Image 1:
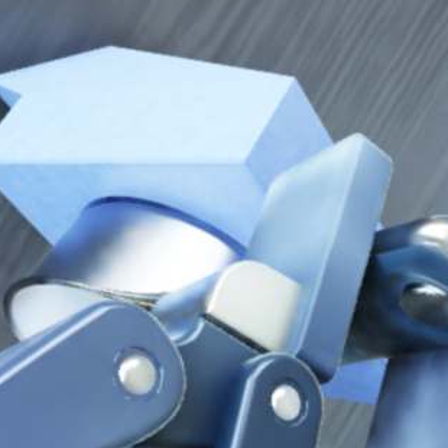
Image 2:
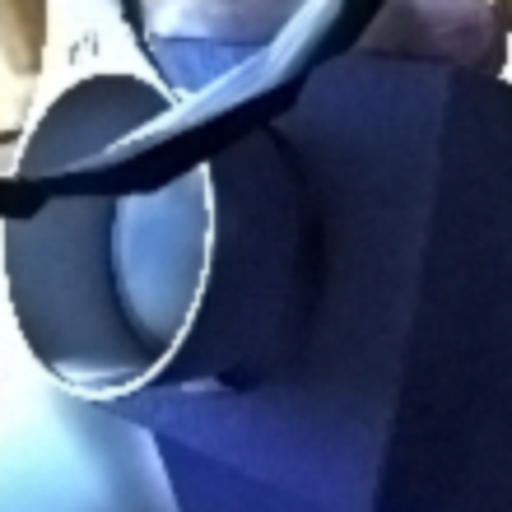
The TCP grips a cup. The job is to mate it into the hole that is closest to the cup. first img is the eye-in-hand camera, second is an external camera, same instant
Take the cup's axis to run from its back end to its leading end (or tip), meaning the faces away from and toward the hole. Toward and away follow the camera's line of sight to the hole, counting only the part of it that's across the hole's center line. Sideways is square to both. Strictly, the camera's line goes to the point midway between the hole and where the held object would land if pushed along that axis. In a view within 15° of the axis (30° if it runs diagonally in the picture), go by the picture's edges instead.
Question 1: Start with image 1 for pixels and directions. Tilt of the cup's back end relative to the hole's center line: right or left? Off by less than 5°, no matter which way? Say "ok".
ok
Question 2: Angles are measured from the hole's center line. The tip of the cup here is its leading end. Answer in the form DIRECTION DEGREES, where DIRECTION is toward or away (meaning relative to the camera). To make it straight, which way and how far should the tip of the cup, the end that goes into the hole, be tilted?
toward 2
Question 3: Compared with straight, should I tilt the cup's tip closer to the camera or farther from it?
Closer to the camera.
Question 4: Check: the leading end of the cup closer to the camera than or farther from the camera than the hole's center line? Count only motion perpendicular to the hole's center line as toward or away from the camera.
Closer
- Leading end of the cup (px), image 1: (185, 280)
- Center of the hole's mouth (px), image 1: (189, 279)
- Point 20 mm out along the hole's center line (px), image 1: (146, 351)
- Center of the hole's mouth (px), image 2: (211, 251)
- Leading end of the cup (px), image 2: (195, 239)
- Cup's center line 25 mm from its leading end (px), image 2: (93, 231)
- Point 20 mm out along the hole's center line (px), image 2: (132, 250)
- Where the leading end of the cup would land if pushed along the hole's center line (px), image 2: (203, 239)
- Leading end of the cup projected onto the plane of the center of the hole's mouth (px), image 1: (190, 273)
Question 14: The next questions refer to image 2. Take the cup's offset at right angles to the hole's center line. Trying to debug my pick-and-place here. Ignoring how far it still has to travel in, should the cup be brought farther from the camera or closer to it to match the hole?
Closer
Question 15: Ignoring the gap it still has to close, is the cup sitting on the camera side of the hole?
No
